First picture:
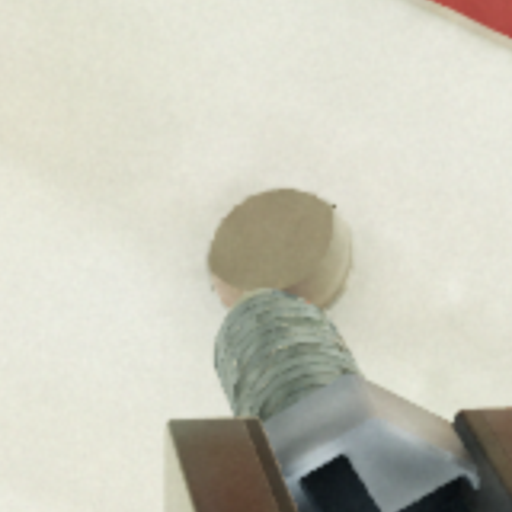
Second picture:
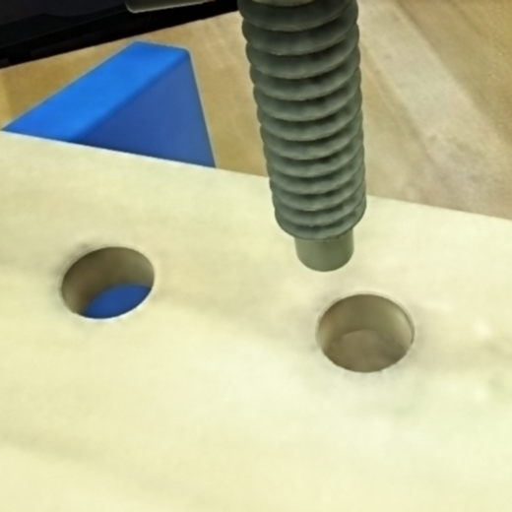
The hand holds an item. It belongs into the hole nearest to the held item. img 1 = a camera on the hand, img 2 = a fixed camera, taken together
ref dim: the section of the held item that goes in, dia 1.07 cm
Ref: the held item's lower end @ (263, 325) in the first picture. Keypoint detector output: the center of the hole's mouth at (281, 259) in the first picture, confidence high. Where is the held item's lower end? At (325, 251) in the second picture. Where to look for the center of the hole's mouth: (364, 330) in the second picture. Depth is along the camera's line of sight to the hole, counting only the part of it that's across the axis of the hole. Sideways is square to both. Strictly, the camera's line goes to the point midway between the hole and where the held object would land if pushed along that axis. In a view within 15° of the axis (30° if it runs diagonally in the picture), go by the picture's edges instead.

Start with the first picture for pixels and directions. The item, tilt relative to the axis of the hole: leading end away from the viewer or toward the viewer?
Away
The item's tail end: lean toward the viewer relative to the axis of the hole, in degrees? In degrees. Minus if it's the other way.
2
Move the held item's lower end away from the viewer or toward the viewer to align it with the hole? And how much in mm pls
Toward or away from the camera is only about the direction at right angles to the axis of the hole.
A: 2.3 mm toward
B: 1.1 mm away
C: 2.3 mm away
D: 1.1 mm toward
C
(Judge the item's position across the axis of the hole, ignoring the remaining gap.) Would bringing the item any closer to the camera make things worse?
Yes
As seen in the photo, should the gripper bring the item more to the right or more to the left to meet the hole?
It should bring it more to the right.
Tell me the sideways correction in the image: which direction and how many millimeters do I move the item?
Right, 4.1 mm
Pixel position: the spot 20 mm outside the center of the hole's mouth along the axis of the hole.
(318, 331)
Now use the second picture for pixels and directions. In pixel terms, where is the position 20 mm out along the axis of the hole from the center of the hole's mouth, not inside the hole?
(362, 241)
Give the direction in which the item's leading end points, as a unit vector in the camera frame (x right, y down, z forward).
[0.00, 0.57, 0.82]
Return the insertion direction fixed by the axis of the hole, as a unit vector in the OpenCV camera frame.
[-0.01, 0.54, 0.84]
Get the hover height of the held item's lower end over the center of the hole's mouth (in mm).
18.9
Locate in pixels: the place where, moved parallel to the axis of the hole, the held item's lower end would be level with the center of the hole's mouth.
(332, 335)
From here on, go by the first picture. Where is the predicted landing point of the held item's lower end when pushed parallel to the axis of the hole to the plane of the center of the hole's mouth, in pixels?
(232, 257)
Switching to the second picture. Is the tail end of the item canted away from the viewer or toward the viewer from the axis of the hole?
Away
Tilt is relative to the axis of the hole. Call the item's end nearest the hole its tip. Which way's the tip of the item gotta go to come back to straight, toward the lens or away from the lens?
Away
